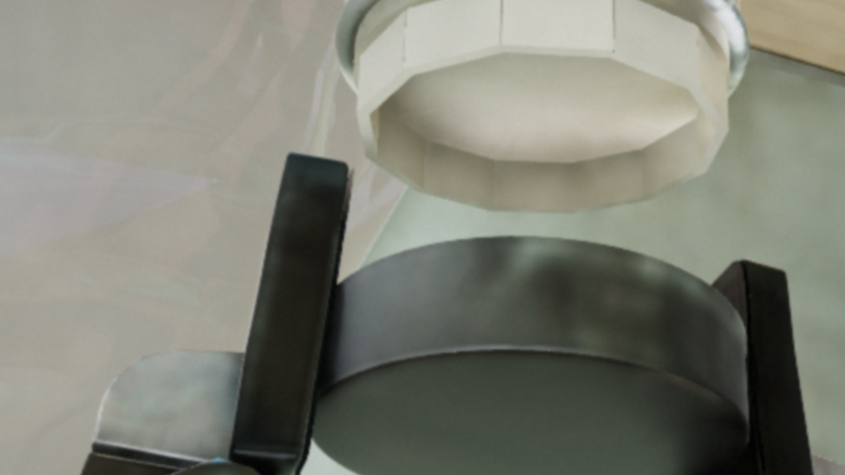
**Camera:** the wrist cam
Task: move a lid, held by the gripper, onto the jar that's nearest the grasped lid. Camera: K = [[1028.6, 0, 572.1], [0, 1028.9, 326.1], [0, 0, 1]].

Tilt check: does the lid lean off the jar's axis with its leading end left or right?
right
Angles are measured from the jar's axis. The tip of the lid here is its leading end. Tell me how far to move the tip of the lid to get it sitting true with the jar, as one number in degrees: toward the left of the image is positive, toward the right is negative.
1.6°
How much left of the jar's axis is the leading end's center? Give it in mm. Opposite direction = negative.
1
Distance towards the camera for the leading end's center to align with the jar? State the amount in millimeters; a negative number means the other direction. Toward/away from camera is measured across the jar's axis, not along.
6
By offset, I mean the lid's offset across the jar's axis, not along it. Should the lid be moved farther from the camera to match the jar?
No
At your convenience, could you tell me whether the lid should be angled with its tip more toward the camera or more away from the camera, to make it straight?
Toward
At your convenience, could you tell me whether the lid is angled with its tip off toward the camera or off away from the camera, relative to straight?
Away
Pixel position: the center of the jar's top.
[542, 143]
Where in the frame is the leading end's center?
[532, 347]
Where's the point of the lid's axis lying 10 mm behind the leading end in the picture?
[529, 426]
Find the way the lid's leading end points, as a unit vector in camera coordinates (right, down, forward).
[0.02, -0.89, 0.46]
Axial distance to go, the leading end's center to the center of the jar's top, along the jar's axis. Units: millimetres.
24 mm
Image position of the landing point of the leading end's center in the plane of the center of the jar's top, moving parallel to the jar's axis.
[534, 165]
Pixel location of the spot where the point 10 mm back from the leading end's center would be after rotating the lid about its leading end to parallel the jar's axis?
[531, 430]
